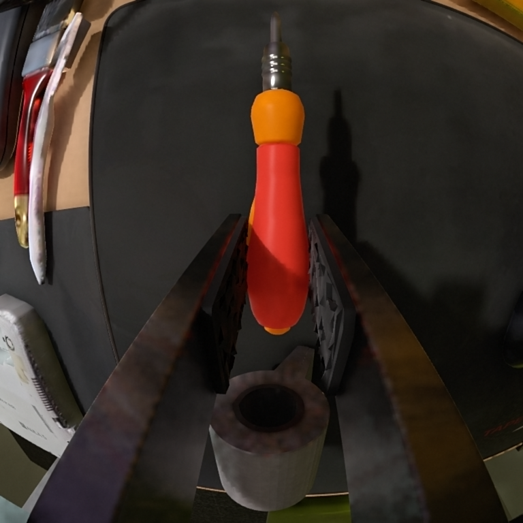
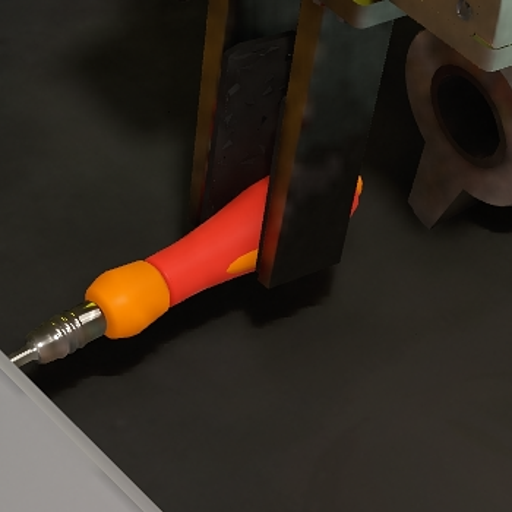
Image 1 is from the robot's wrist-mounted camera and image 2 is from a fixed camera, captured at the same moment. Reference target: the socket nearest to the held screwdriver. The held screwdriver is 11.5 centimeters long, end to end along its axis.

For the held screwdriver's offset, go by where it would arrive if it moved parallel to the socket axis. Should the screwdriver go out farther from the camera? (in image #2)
No
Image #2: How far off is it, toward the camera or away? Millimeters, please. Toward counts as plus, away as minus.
-4 mm
